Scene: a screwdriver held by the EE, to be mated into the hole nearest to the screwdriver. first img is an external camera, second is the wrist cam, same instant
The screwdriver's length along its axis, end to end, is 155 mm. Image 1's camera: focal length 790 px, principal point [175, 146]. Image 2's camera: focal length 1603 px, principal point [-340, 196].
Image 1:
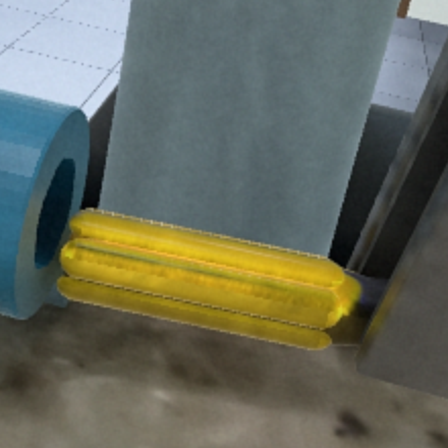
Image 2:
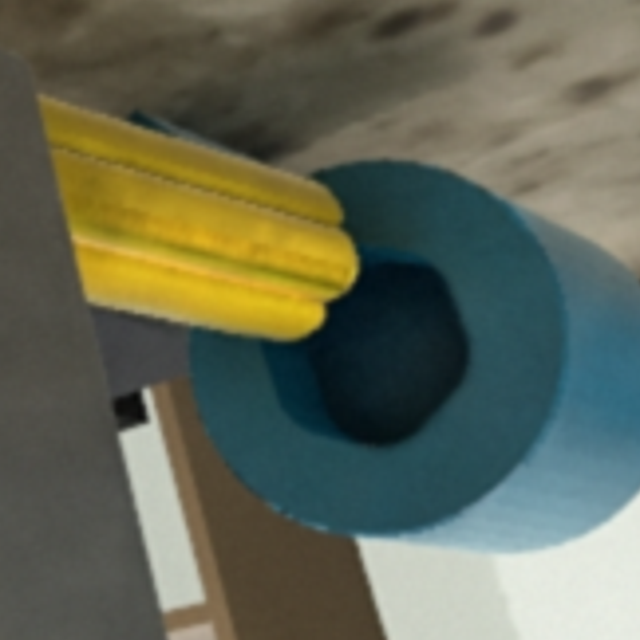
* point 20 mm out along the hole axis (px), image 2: [257, 312]
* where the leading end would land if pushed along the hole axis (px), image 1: [58, 247]

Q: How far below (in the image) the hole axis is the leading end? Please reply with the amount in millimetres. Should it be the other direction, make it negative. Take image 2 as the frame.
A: -5.5

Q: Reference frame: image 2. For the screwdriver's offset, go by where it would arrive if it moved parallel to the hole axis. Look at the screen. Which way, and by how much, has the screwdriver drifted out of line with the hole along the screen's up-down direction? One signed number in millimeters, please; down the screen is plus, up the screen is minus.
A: -5.5 mm
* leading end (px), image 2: [289, 262]
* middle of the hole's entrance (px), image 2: [359, 343]
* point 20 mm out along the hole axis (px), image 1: [168, 241]
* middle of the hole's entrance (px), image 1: [55, 213]

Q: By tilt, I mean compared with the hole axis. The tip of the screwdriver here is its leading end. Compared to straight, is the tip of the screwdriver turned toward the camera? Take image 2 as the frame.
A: Yes
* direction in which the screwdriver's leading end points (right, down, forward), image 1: [-0.98, -0.21, 0.00]

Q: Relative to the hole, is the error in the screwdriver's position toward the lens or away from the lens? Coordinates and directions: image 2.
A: Away from the lens
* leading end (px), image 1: [66, 249]
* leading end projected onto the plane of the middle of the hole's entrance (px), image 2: [297, 264]
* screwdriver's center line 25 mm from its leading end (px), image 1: [201, 278]
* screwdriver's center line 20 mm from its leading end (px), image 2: [163, 228]
